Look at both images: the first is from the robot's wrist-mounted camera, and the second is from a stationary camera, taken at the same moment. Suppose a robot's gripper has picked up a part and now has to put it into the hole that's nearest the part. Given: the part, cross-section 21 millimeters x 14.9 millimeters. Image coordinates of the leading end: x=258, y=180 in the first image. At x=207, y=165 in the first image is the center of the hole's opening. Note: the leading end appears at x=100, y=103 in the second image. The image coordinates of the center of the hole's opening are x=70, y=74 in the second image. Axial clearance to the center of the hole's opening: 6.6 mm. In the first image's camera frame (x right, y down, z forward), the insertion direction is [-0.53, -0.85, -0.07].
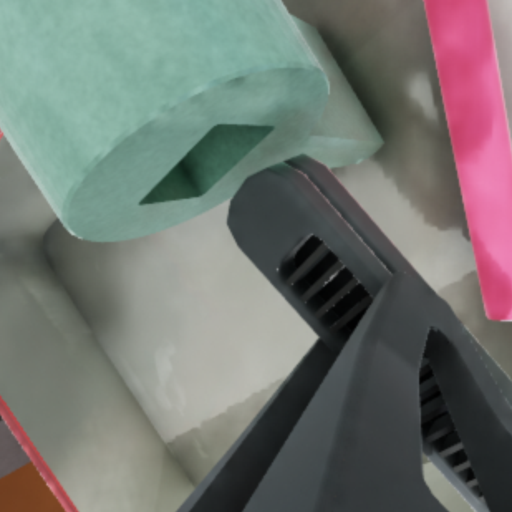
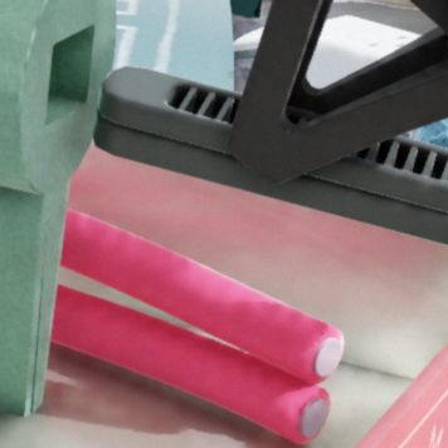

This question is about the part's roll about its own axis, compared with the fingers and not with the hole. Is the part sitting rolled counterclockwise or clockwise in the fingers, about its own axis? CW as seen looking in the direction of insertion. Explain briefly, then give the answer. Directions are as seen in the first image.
Across its leading end, its midline runs from x=242, y=202 to x=275, y=156
Square in the fingers, that would run from x=240, y=202 to x=277, y=156
So it's rolled about 4° counterclockwise
Answer: Counterclockwise
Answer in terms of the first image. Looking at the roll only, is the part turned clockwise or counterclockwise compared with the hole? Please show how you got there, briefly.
Across its leading end, its midline runs from x=242, y=202 to x=275, y=156
Matched to the hole, that would run from x=239, y=203 to x=278, y=155
So it's rolled about 8° counterclockwise
Answer: Counterclockwise
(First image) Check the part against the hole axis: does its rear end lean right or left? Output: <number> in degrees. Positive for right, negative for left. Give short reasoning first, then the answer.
Leading end at x=258, y=180
50 mm back along its center line: x=416, y=359
If it were straight, that would be at x=384, y=383
The difference has a component of 39.5 px right
At about 4.66 px/mm, that's 39.5 / 4.66 = 8.5 mm
Its rear end leans asin(8.5 / 50) = 10° that way, so its leading end points left
Answer: 10
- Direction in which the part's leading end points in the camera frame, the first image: [-0.66, -0.75, -0.09]
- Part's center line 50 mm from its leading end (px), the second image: x=306, y=158
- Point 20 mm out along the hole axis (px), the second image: x=150, y=91
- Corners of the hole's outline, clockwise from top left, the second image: x=53, y=44, x=95, y=23, x=86, y=102, x=44, y=126
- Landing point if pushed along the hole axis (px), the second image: x=74, y=98
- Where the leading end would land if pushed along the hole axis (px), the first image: x=240, y=152
